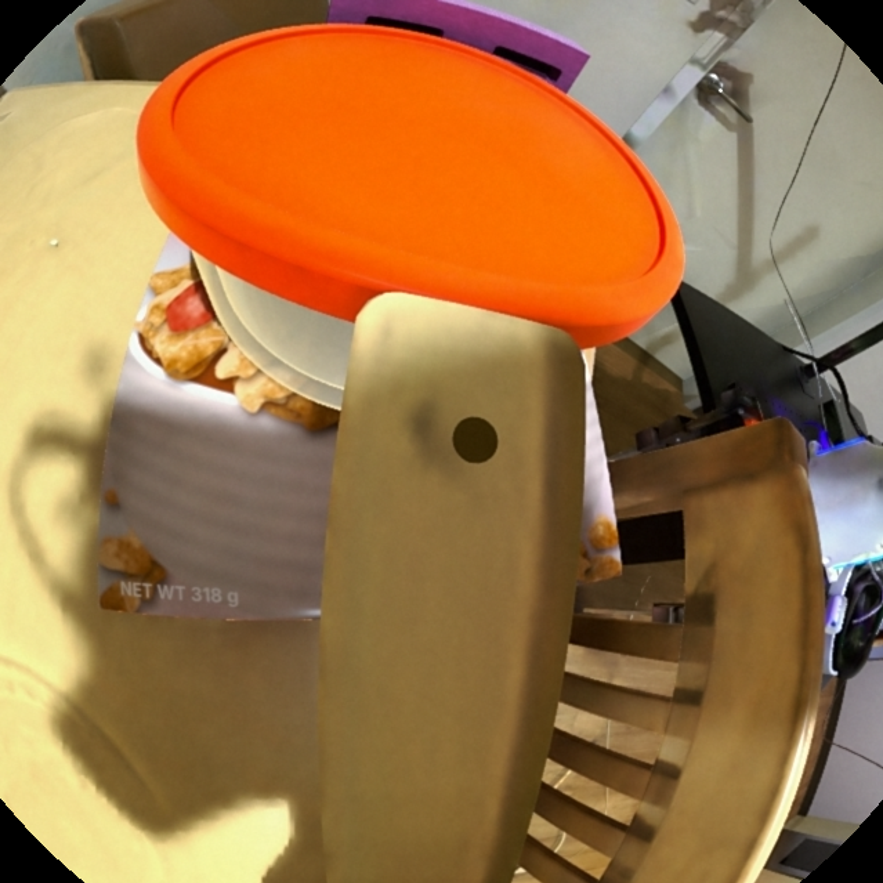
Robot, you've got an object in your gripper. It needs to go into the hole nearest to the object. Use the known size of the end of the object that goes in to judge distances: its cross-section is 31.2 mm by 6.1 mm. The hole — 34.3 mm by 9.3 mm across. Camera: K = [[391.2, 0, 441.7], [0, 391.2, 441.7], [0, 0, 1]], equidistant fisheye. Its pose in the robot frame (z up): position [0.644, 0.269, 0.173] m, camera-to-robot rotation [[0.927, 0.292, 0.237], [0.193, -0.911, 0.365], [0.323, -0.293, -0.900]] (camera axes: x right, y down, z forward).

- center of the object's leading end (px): [477, 320]
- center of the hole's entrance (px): [403, 29]
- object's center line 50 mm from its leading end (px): [446, 714]
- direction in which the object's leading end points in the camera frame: [0.09, -0.97, 0.25]

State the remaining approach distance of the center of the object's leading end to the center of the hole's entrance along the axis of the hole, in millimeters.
Can't tell exactly from nearly end-on: roughly 157 to 179 mm. A side view would settle it.
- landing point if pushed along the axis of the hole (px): [434, 29]
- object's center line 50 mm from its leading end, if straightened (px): [505, 720]

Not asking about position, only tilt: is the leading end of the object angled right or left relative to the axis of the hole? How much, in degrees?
right, 8°

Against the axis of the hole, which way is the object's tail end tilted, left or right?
left

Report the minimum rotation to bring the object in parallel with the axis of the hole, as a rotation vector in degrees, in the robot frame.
[-5, -1, 6]

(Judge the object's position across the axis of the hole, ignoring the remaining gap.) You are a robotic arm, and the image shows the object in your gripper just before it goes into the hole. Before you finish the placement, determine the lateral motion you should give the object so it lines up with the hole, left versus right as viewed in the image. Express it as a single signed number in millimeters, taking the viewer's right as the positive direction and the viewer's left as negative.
-13.2 mm

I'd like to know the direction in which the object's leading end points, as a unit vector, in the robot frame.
[-0.14, 0.99, 0.09]

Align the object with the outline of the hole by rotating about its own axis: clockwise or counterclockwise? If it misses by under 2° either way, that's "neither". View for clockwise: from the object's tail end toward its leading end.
clockwise

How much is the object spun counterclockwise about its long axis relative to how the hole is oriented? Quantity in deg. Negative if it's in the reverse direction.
+4

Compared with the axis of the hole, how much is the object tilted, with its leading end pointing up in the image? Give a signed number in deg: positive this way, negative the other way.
+3

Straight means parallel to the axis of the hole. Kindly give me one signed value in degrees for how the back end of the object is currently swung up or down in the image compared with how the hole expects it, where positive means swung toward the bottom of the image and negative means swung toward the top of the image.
+3°

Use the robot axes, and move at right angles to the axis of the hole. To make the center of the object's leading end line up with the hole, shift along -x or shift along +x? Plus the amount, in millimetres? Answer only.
-x, 12.1 mm
